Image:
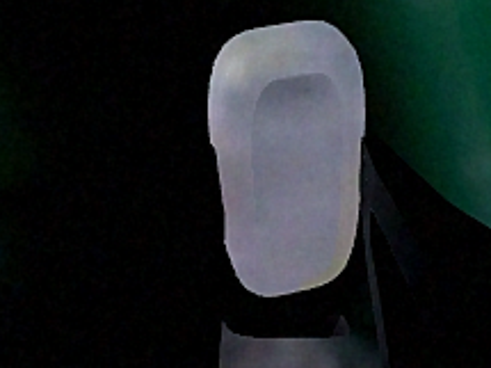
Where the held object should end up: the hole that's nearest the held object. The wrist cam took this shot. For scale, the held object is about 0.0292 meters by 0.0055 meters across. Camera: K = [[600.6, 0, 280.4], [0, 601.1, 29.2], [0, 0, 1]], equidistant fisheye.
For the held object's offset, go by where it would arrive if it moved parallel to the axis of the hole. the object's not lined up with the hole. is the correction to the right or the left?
to the right

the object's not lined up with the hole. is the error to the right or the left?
to the left

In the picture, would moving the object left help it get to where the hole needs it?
No

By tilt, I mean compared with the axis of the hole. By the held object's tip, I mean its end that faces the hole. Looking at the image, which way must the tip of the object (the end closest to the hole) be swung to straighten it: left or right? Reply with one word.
left

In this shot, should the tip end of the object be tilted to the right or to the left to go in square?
It should be tilted to the left.

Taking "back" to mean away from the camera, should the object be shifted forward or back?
forward

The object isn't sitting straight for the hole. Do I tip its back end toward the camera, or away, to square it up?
Away

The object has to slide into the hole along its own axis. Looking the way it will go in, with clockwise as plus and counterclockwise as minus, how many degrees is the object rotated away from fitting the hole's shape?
-5°

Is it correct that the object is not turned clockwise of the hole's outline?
Yes

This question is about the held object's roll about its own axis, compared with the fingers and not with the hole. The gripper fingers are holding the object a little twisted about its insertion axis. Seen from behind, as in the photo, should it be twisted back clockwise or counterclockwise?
Clockwise
